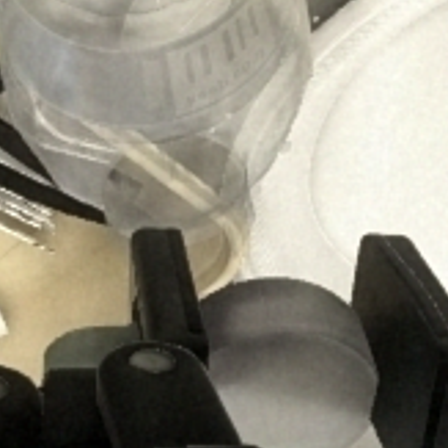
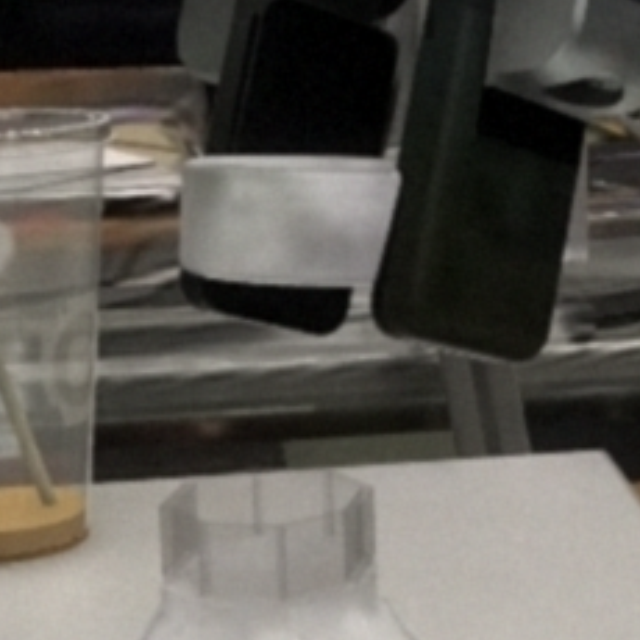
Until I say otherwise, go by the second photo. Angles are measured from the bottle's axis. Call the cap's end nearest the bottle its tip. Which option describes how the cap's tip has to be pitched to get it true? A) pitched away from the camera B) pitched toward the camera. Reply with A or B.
A
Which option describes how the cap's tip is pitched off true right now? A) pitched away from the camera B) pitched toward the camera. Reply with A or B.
B
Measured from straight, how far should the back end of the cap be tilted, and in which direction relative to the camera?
5°, toward the camera
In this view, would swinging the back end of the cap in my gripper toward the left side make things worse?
No
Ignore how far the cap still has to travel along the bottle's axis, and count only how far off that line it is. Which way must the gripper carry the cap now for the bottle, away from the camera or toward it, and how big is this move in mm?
Away from the camera, 6 mm.
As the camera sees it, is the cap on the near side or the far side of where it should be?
the near side
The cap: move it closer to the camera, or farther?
Farther
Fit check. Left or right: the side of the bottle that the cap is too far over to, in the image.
Right
